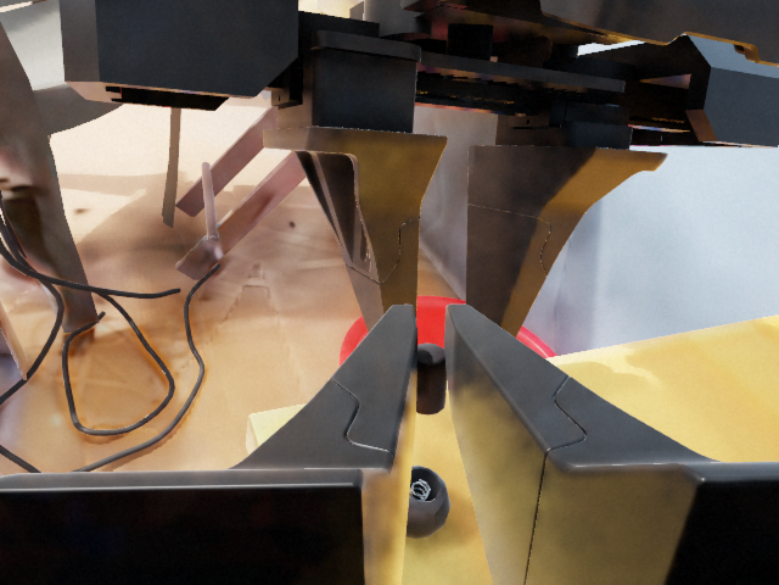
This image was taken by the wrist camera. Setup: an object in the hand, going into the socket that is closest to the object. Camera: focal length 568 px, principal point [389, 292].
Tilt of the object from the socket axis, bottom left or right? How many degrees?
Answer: 14° right
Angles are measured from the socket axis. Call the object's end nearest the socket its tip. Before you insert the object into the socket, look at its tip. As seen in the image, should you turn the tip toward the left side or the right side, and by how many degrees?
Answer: The left side, 14 degrees
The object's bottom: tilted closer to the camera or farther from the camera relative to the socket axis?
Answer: closer
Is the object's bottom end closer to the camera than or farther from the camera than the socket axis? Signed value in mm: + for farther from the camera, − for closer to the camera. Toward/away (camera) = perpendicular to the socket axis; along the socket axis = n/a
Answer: -8.8
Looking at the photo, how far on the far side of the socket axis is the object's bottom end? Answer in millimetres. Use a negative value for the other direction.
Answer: -8.8
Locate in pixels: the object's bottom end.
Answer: [426, 403]
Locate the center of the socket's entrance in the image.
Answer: [422, 484]
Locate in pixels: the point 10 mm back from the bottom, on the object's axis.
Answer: [428, 364]
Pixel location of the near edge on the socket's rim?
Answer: [417, 499]
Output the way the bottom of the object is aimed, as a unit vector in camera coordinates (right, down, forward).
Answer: [0.00, 0.88, 0.47]
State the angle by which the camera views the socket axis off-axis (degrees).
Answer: 38
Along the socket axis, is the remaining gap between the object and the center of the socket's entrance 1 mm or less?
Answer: no
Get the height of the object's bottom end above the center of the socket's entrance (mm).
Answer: 35.7
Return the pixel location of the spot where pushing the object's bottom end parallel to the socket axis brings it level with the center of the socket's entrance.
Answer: [391, 503]
